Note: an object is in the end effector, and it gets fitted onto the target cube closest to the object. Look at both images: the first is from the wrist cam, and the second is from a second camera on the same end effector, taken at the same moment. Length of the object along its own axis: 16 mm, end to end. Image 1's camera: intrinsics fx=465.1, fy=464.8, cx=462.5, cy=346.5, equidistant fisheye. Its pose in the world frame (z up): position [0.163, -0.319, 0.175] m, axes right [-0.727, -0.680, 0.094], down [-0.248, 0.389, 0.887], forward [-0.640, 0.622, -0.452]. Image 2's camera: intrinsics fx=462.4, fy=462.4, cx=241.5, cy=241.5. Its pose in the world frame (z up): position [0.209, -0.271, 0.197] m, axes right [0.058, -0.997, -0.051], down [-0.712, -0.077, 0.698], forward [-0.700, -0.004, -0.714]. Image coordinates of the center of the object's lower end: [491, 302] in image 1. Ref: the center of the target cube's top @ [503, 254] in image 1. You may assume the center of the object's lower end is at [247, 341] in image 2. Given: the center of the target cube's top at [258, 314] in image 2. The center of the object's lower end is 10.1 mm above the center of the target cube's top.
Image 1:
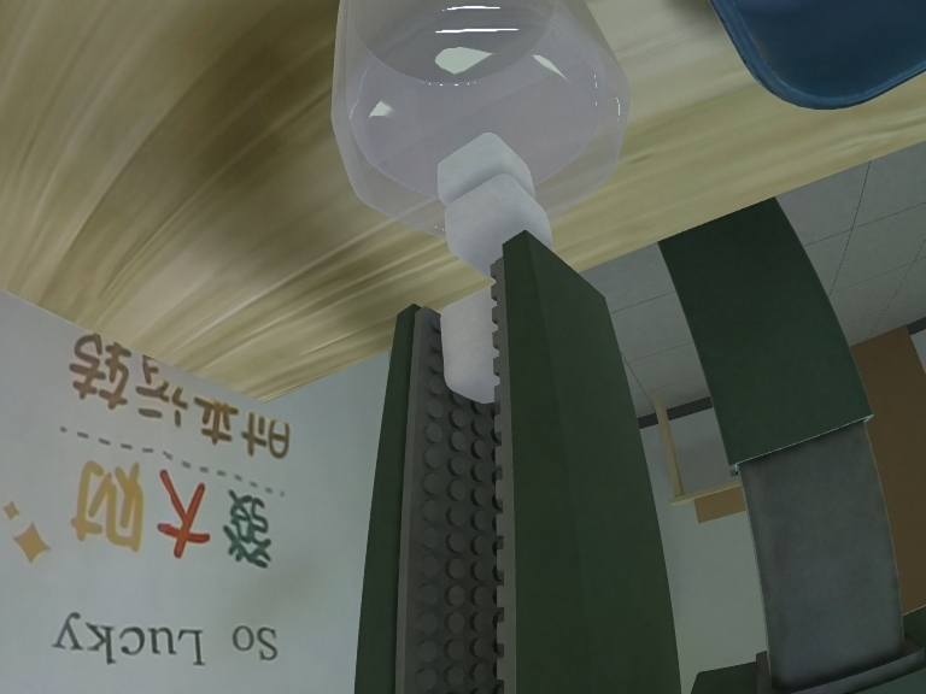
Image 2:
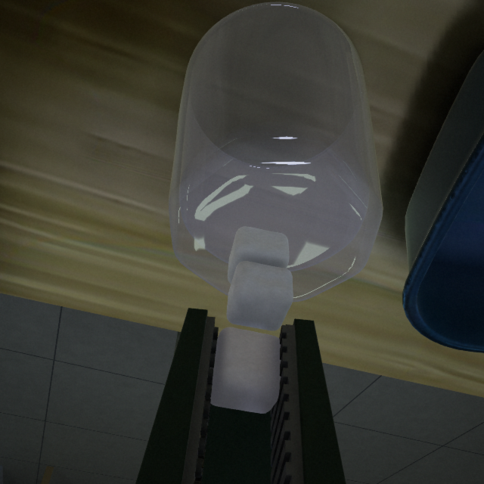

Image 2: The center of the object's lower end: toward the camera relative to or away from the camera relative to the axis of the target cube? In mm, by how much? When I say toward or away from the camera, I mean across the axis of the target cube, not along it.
toward, 2.3 mm

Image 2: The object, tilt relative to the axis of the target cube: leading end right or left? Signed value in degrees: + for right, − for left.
1

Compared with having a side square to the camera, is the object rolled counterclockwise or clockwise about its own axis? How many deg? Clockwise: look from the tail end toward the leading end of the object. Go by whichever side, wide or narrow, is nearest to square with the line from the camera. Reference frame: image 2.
clockwise, 12°
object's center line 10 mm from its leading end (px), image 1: [498, 353]
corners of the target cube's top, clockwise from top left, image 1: [447, 253], [515, 215], [556, 256], [493, 286]
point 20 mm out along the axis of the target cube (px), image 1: [519, 349]
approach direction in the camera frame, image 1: [-0.09, -0.89, 0.45]
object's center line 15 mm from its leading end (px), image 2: [244, 396]
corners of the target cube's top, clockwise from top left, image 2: [237, 292], [293, 302], [277, 334], [226, 325]
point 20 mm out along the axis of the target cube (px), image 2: [256, 382]
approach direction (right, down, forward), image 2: [0.05, -0.70, 0.71]
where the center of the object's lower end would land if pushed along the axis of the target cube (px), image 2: [249, 309]
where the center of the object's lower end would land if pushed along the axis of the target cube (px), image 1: [485, 257]

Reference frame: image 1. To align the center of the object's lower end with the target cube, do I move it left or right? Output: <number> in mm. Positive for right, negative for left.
3.5

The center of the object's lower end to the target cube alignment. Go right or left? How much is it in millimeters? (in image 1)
right, 3.5 mm

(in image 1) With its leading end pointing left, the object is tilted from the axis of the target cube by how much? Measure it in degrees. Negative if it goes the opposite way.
-1
